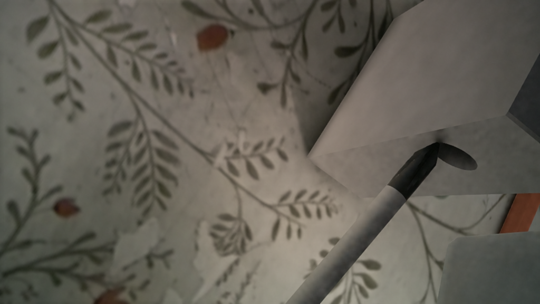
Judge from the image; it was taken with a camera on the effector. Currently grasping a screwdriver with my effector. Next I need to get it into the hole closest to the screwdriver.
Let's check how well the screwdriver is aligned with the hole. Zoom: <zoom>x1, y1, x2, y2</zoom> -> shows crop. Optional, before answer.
<zoom>350, 70, 530, 250</zoom>
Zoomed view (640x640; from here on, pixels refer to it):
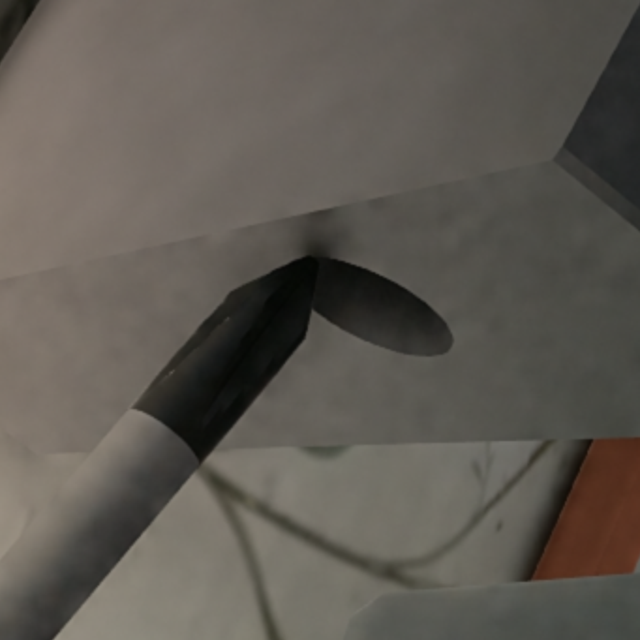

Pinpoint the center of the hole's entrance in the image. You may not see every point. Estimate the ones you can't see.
[367, 307]

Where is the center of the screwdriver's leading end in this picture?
[313, 261]

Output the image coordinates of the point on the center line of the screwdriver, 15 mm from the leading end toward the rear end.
[159, 443]

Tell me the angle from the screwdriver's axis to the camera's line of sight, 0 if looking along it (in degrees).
68

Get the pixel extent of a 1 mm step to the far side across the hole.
6.2

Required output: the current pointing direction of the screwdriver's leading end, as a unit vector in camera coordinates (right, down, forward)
[0.66, -0.72, 0.19]

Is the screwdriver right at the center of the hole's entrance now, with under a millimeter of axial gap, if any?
yes

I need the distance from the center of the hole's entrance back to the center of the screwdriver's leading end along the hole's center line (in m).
0.0001

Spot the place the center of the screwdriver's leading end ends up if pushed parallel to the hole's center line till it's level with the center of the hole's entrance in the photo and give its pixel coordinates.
[314, 259]

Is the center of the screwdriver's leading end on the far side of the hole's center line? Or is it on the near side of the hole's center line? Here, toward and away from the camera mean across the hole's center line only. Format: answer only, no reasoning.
near side

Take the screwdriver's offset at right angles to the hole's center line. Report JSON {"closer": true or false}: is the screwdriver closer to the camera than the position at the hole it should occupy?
{"closer": true}

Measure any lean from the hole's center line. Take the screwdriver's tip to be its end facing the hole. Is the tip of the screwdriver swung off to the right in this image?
Yes.

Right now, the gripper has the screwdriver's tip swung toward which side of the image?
Right

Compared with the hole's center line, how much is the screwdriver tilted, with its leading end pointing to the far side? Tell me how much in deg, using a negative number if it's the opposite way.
0
